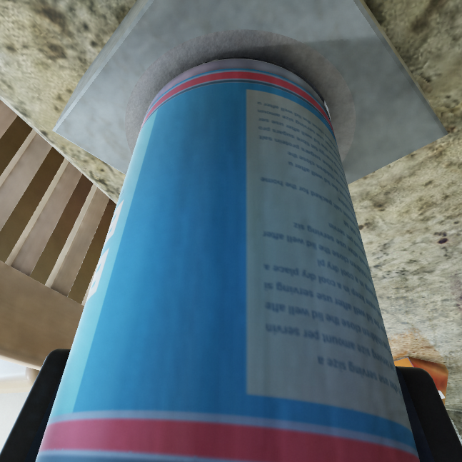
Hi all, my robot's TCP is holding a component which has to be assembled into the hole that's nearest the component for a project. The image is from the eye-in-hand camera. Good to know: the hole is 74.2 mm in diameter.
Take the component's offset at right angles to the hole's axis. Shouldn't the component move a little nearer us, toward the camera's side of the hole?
No

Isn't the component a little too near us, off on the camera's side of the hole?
Yes

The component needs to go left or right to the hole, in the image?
Right

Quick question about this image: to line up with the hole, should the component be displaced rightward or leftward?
It should be displaced rightward.

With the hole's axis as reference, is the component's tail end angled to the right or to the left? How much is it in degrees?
0.6 degrees left

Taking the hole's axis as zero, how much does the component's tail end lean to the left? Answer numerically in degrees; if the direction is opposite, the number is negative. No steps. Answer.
0.6
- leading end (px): (234, 144)
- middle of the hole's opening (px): (236, 143)
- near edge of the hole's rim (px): (238, 56)
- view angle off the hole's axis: 40.4 degrees

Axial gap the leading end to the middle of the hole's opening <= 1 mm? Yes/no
no
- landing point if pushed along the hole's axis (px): (234, 137)
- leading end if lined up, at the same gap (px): (236, 151)
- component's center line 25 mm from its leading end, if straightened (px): (233, 192)
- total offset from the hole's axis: 3.7 mm
